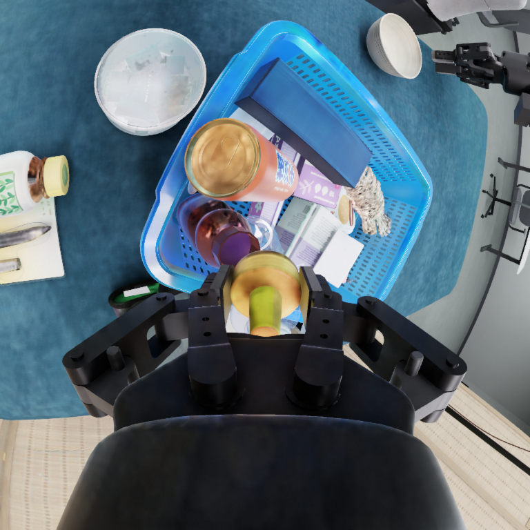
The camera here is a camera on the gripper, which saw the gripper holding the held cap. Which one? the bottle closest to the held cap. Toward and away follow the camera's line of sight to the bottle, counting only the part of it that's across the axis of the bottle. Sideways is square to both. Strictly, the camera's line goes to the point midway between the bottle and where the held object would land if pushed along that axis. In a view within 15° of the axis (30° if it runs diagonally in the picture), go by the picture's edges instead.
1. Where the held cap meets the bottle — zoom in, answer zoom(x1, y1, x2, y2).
zoom(160, 200, 330, 370)
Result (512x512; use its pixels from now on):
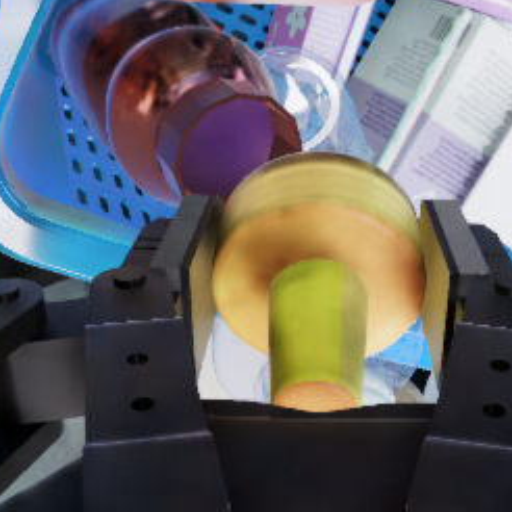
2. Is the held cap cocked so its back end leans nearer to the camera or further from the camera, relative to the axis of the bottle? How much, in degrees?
Nearer, 12°
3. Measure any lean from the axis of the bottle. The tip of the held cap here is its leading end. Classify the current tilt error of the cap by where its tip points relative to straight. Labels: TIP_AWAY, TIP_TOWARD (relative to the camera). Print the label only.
TIP_AWAY
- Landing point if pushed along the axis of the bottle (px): [240, 161]
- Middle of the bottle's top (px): [240, 160]
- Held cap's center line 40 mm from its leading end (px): [316, 375]
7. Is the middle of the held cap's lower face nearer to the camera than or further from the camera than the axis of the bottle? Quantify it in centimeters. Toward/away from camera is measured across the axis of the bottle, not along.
Further, 0.03 cm
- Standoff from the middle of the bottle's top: 4.34 cm
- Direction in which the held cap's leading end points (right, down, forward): [0.01, -0.55, 0.83]
